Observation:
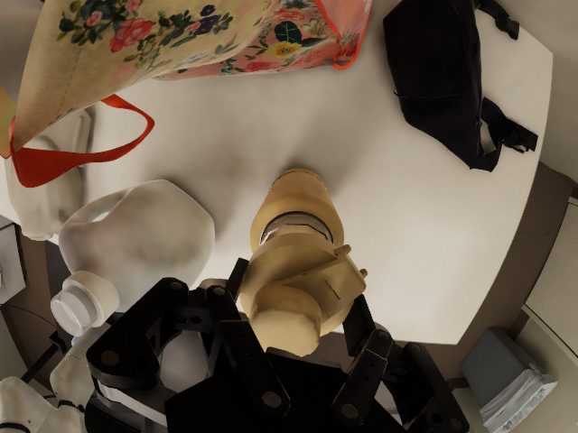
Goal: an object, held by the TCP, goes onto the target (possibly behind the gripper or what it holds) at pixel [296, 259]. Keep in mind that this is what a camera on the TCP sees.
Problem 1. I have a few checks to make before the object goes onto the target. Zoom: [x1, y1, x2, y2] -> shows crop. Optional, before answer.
[180, 180, 370, 370]
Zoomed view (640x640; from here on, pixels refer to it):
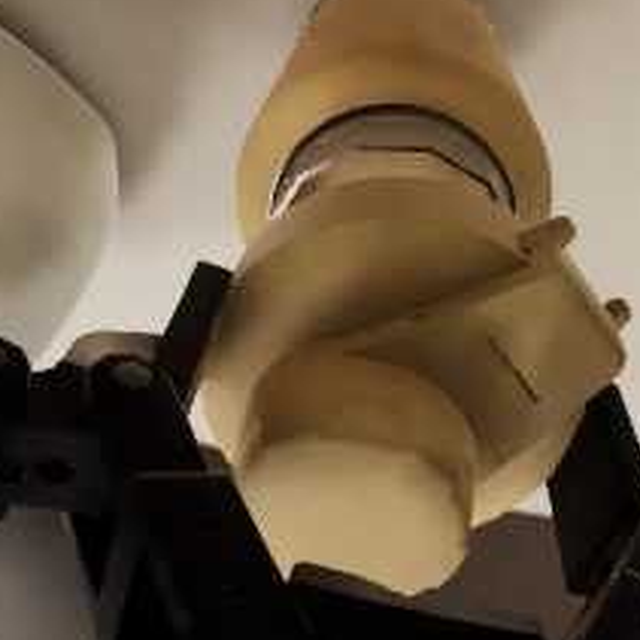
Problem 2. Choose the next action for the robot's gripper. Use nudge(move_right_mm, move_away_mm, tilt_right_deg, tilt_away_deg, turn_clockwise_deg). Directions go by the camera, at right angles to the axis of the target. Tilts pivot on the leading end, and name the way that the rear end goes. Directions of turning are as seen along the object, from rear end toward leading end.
nudge(-1.6, 5.4, 1, 1, 0)
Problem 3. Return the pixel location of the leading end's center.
(396, 341)
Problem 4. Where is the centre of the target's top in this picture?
(391, 266)
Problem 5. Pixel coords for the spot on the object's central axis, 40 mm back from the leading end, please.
(387, 468)
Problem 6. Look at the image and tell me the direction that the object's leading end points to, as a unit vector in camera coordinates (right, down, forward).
[0.06, -0.28, 0.96]
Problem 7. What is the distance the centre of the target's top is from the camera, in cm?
21.9 cm
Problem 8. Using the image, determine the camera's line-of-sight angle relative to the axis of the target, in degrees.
26°
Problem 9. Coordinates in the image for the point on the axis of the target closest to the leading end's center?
(388, 364)
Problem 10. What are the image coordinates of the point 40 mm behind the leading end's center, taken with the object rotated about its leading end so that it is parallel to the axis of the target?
(393, 470)
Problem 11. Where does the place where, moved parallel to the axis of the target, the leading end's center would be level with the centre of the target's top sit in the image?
(398, 246)
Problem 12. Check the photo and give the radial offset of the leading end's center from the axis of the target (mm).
5.6 mm
